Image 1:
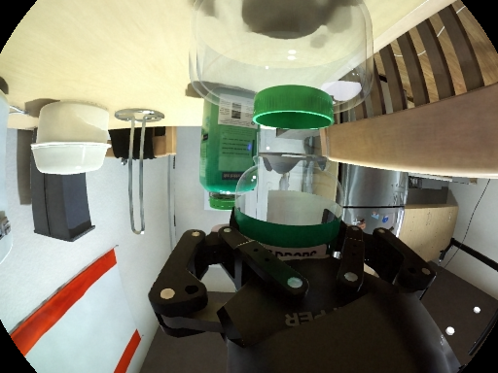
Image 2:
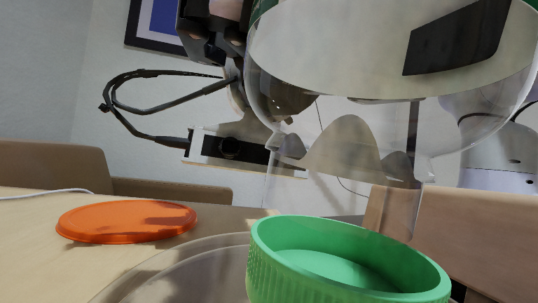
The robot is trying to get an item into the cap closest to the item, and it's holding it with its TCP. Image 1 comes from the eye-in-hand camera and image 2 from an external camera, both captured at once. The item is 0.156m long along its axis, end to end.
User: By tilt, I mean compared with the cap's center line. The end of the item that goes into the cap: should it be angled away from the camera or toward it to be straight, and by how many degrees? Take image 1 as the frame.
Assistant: Away from the camera, 6°
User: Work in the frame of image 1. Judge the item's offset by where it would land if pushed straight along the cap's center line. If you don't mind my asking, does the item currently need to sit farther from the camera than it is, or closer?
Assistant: farther
